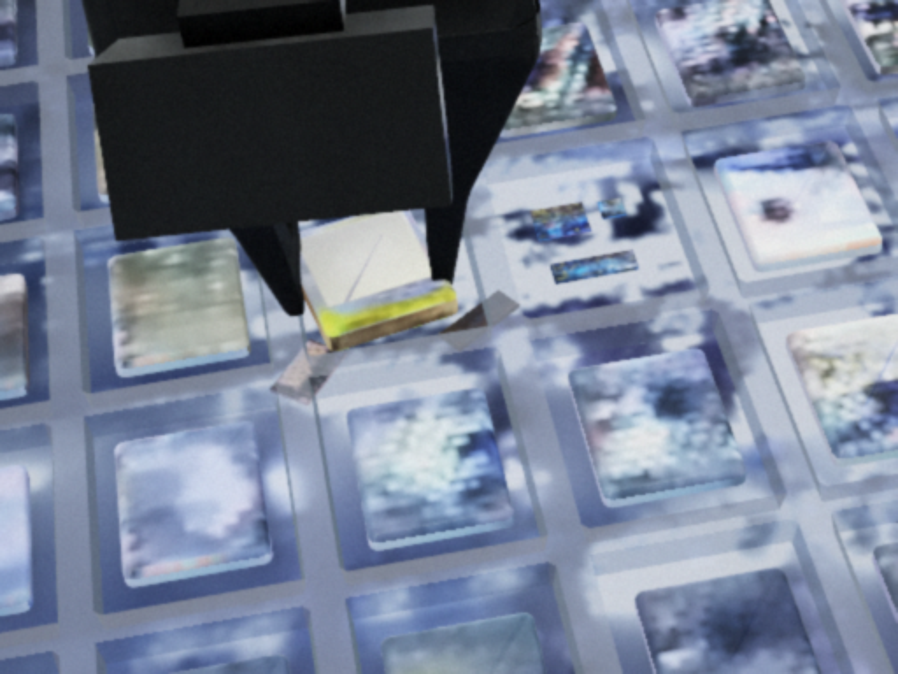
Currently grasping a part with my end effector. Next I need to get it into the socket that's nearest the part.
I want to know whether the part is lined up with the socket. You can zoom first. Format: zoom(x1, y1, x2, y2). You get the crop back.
zoom(210, 80, 630, 500)
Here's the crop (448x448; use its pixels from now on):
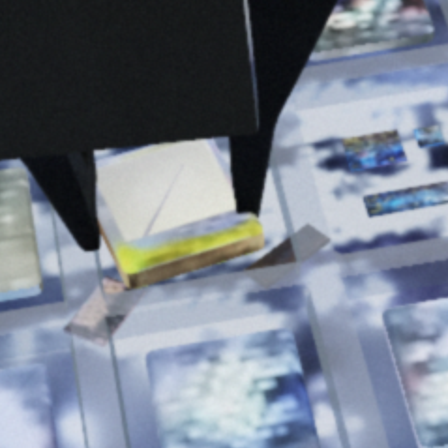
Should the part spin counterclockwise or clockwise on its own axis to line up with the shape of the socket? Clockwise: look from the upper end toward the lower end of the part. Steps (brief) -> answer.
Across its lower end, its midline runs from (102, 238) to (238, 197)
Matched to the socket, that would run from (99, 230) to (241, 205)
So it's rolled about 11° counterclockwise
=> clockwise
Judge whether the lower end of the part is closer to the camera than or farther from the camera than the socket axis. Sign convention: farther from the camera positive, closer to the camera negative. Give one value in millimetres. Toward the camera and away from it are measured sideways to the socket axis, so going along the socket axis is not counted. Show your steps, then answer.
Lower end at (170, 218), socket at (183, 190)
Gap along the axis ≈ 1.5 mm
Pushed straight in, it lands at (171, 223)
Its miss has a component of 31.6 px closer to the camera
Scale that way ≈ 3.76 px/mm
Offset = 31.6 / 3.76 = 8.4 mm
=> -8.4
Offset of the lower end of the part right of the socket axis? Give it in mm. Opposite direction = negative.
-3.0
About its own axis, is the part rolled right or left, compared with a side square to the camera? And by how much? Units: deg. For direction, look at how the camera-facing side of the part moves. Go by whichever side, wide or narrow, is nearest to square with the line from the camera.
right, 12°
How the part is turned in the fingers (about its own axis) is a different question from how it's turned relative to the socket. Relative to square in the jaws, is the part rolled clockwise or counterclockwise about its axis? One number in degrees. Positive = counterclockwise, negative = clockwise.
17
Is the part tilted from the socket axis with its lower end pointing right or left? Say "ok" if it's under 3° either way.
ok
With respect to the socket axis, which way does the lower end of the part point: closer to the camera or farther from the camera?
closer
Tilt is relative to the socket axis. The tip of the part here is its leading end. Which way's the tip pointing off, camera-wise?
Toward the camera.
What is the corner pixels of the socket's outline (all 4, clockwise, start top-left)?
(73, 124), (259, 93), (302, 261), (100, 295)
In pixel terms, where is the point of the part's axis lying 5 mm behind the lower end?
(167, 197)
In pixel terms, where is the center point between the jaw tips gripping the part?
(169, 218)
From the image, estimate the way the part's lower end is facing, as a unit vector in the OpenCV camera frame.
[0.09, 0.73, 0.68]
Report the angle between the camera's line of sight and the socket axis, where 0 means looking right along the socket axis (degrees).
46°
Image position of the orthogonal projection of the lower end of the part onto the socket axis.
(182, 184)
